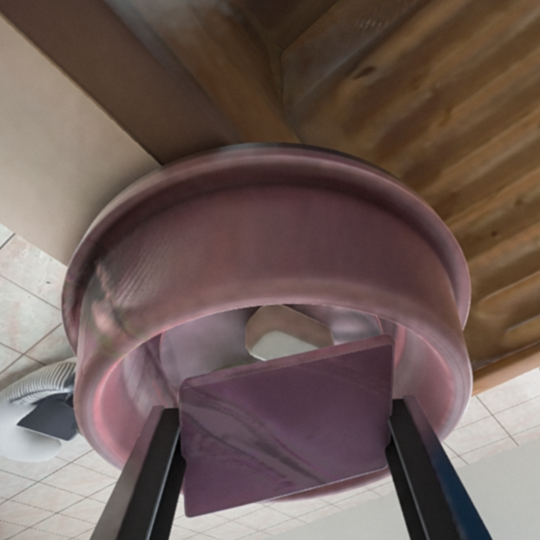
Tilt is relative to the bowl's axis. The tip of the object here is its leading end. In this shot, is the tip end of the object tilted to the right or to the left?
It's tilted to the right.

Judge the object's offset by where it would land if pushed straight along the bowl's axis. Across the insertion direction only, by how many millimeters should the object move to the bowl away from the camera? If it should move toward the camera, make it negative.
+20.3 mm

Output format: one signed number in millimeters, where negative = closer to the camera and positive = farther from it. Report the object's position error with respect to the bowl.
-20.3

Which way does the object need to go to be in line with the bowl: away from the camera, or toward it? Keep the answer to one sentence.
It needs to go away from the camera.

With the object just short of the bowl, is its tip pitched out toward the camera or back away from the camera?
Back away from the camera

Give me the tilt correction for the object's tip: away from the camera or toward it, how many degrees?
Toward the camera, 11°
